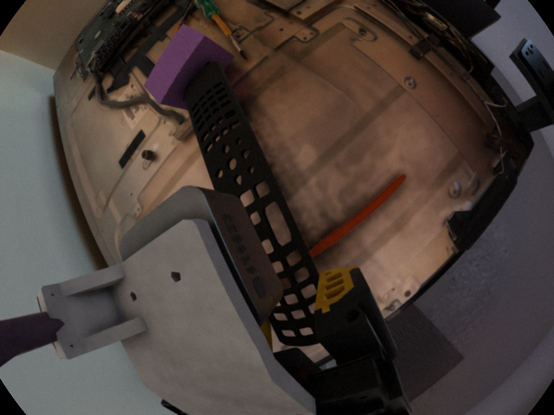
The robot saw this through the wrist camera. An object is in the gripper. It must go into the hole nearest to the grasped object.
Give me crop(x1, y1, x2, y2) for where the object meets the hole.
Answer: crop(170, 10, 390, 230)
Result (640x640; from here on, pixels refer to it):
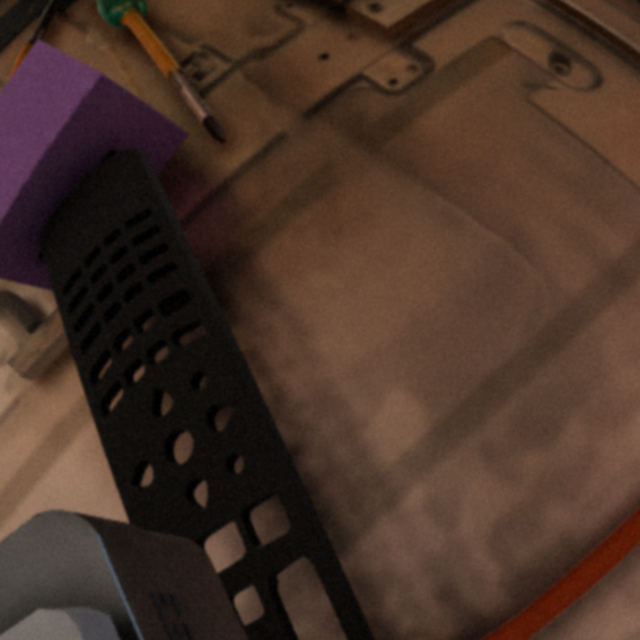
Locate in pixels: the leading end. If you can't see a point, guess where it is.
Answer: (85, 186)
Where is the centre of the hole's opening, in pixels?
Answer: (76, 207)
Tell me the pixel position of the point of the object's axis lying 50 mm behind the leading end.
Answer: (120, 279)
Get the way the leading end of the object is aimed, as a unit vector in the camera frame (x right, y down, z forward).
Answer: [-0.40, -0.89, 0.19]
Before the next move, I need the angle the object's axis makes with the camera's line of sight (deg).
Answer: 40°
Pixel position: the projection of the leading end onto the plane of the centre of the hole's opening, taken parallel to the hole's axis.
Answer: (80, 182)
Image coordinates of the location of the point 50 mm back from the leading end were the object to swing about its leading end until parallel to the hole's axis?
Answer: (169, 255)
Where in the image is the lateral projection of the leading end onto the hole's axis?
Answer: (81, 212)
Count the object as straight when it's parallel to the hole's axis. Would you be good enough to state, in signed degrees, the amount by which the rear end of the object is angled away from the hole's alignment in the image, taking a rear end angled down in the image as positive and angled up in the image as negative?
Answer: +18°
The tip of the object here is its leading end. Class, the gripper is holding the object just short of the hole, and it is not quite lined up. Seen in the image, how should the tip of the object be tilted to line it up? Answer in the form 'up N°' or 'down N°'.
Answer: down 18°
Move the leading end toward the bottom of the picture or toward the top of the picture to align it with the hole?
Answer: Down
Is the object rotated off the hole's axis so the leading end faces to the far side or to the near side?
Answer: Far side
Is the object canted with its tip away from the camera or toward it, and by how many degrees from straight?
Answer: Tip away from the camera, 8°
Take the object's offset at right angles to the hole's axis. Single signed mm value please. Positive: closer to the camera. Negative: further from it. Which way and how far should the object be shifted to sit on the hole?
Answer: -8
